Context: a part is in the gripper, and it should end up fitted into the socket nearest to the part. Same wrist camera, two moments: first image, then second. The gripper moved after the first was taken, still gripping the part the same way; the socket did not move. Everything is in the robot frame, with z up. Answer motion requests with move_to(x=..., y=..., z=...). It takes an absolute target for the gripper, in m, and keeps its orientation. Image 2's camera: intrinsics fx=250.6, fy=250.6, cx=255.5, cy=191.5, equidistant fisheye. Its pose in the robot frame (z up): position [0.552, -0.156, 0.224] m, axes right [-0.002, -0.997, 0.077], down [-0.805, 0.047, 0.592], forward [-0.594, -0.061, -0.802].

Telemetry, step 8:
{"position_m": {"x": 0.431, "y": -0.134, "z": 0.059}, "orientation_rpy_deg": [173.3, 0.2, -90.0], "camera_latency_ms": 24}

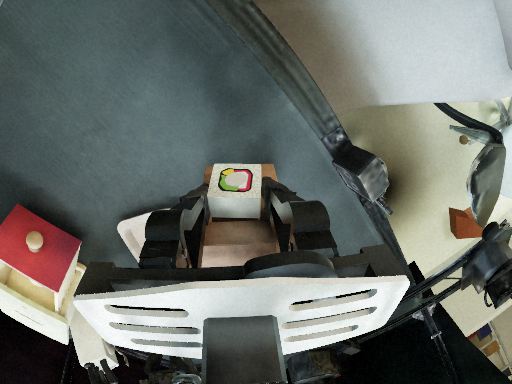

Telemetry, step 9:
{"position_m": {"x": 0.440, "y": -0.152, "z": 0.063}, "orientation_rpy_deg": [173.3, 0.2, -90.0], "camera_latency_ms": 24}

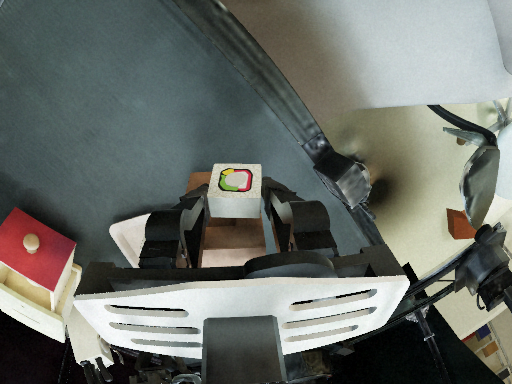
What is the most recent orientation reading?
[173.3, 0.2, -90.0]
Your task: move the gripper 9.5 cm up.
move_to(x=0.440, y=-0.152, z=0.158)
